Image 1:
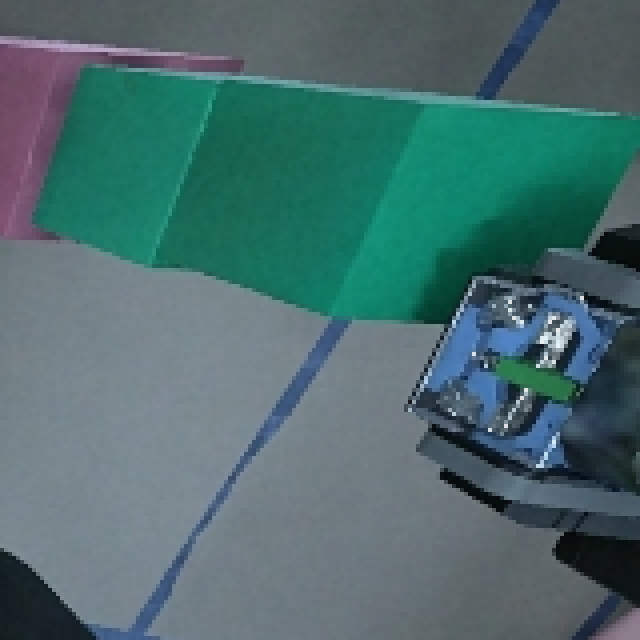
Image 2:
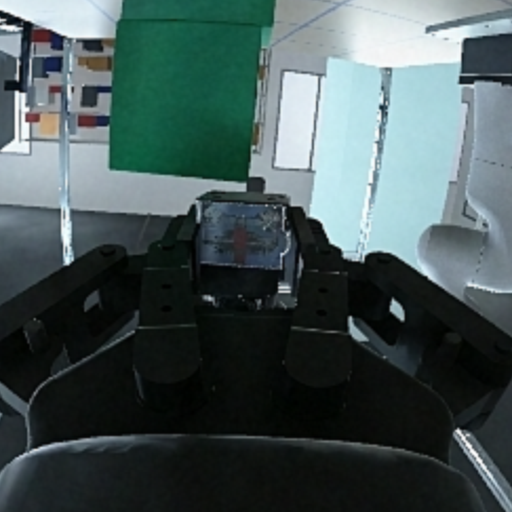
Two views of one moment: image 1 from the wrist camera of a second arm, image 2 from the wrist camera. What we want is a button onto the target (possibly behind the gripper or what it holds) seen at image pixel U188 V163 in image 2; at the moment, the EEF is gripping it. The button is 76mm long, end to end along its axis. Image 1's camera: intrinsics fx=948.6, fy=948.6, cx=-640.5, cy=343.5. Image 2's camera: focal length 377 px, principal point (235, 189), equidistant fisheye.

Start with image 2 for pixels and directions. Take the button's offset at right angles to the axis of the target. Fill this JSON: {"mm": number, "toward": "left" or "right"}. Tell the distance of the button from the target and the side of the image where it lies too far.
{"mm": 22.8, "toward": "right"}

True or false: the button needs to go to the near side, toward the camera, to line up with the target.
False

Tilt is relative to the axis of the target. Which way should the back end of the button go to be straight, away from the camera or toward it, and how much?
Away from the camera, 7 degrees.

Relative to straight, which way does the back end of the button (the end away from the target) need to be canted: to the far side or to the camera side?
Far side

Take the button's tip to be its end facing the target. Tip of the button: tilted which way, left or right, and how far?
3° to the left
